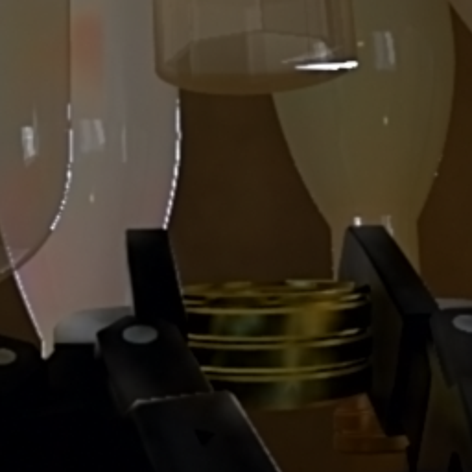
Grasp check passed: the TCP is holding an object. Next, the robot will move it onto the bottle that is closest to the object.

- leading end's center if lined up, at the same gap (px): (267, 280)
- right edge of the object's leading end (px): (370, 283)
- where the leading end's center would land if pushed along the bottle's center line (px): (258, 92)
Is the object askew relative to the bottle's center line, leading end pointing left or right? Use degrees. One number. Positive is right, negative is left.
1.2
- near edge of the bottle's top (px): (254, 32)
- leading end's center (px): (268, 287)
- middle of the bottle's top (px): (256, 66)
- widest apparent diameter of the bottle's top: 203 px
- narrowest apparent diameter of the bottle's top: 61 px
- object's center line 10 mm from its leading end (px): (269, 346)
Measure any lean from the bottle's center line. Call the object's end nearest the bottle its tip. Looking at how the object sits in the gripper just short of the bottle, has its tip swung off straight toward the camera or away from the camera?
Its tip has swung 7.9° toward the camera.
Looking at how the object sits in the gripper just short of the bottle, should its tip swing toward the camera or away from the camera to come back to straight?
Its tip should swing 7.9° away from the camera.
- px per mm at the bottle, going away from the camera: 1.9
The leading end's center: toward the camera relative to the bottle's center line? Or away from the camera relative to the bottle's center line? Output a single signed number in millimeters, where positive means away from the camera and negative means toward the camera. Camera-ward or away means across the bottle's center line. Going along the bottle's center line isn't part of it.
15
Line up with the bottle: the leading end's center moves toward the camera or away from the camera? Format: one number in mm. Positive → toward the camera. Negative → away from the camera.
15
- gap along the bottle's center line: 34 mm
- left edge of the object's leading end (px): (165, 289)
